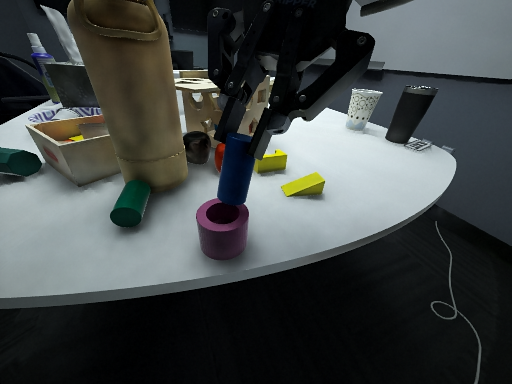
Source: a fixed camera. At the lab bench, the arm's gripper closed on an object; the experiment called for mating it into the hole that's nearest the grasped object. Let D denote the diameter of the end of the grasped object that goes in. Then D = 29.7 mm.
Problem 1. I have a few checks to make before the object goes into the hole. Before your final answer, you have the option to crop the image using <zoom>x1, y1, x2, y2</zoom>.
<zoom>130, 110, 280, 260</zoom>
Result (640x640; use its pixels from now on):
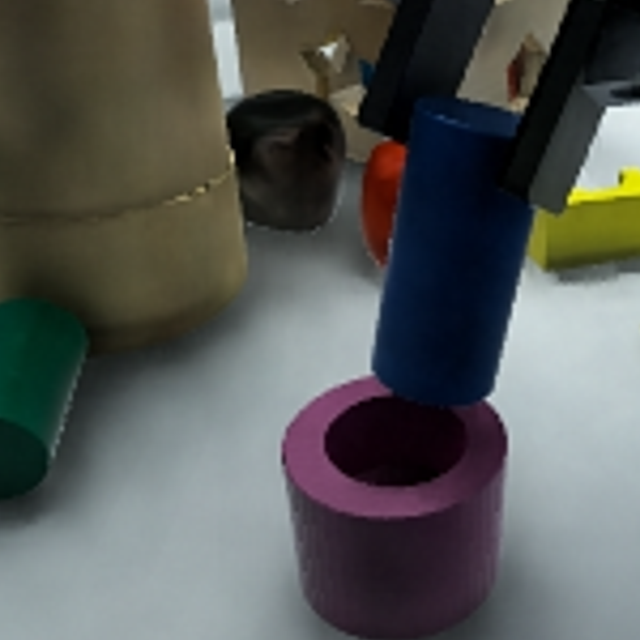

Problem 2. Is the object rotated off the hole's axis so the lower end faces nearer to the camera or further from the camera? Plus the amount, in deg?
Nearer, 7.2°

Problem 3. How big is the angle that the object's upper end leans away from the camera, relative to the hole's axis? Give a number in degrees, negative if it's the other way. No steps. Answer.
7.2

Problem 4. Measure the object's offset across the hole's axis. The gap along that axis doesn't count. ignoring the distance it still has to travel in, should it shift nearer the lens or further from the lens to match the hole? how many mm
nearer the lens, 5.7 mm

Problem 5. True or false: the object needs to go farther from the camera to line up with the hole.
False

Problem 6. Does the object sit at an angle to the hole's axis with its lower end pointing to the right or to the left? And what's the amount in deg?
Left, 10.9°

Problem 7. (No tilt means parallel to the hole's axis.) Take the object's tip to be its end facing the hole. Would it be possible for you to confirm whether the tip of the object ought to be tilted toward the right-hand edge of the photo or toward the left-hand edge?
It ought to be tilted toward the right-hand edge.
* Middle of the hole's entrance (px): (397, 437)
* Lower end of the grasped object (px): (432, 375)
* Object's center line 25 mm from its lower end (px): (453, 278)
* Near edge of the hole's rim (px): (396, 487)
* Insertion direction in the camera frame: [-0.07, 0.82, 0.56]
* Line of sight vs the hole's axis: 49.3°
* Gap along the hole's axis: 13.7 mm
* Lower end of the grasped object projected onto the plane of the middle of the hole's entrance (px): (432, 421)
